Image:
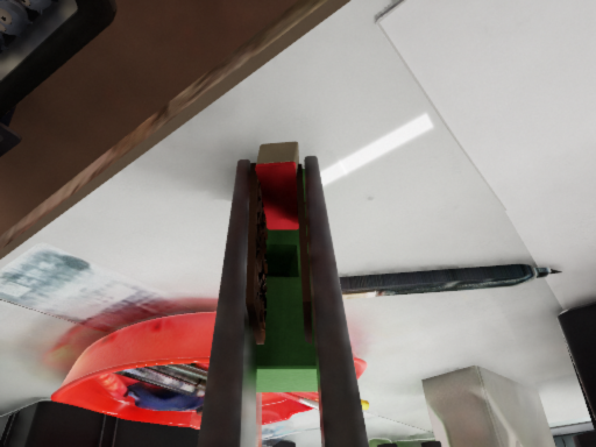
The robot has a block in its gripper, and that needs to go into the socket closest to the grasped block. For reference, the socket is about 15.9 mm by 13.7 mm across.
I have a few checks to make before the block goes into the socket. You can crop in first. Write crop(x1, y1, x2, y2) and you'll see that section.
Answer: crop(140, 70, 360, 290)
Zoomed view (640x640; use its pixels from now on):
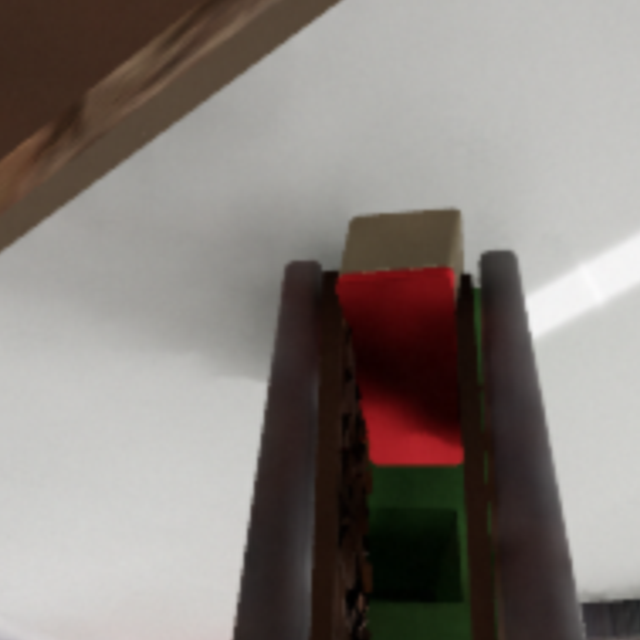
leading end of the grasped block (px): (420, 436)
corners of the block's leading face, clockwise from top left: (381, 403), (469, 407), (462, 470), (370, 465)
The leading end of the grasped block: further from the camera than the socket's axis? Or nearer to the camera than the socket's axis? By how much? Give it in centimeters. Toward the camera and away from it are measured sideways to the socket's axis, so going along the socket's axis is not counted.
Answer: further, 1.0 cm
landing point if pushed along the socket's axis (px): (410, 486)
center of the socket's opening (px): (396, 553)
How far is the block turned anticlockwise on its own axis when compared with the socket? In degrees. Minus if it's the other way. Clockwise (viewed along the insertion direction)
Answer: -9
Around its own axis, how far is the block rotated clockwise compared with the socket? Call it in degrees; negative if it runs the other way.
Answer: 9
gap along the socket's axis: 1.1 cm
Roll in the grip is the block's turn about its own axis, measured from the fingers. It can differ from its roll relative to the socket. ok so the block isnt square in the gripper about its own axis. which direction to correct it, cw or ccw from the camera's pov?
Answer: ccw
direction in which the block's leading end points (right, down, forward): [0.05, 0.57, 0.82]
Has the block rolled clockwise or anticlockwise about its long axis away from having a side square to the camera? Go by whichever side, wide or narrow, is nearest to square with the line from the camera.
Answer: clockwise
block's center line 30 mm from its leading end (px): (398, 267)
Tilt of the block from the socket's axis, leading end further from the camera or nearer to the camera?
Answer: further
